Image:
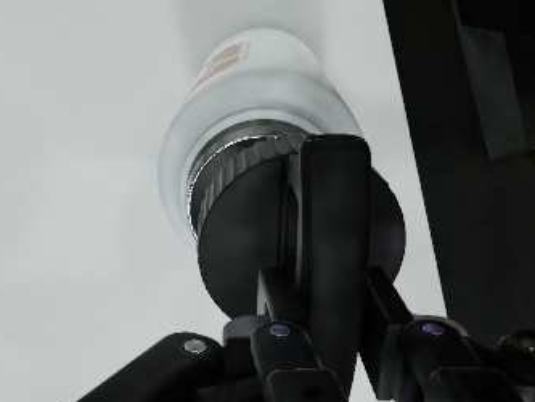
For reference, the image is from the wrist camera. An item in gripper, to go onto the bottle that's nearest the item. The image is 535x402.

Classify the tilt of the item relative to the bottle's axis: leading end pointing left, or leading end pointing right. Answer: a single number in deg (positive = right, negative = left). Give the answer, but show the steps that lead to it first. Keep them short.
Leading end at [292, 226]
50 mm back along its center line: [317, 297]
If it were straight, that would be at [300, 292]
The difference has a component of 16.9 px right
At about 3.53 px/mm, that's 16.9 / 3.53 = 4.8 mm
Its tail end leans asin(4.8 / 50) = 6° that way, so its leading end points left
Answer: -6
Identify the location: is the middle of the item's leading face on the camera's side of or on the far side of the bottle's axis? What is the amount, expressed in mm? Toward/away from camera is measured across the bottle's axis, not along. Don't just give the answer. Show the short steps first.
Leading end at [292, 226], bottle at [262, 210]
Gap along the axis ≈ 9.2 mm
Pushed straight on, it lands at [291, 216]
Its miss has a component of 8.6 px away from the camera
Scale that way ≈ 2.52 px/mm
Offset = 8.6 / 2.52 = 3.4 mm
Answer: 3.4 mm to the far side
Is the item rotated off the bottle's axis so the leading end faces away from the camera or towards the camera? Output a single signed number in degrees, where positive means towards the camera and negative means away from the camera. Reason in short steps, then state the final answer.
Leading end at [292, 226]
50 mm back along its center line: [317, 297]
If it were straight, that would be at [300, 292]
The difference has a component of 6.2 px away from the camera
At about 3.06 px/mm, that's 6.2 / 3.06 = 2.0 mm
Its tail end leans asin(2.0 / 50) = 2° that way, so its leading end points towards the camera
Answer: +2
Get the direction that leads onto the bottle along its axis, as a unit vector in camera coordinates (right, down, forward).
[0.06, -0.46, 0.88]
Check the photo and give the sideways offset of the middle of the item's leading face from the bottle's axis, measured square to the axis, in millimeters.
11.0
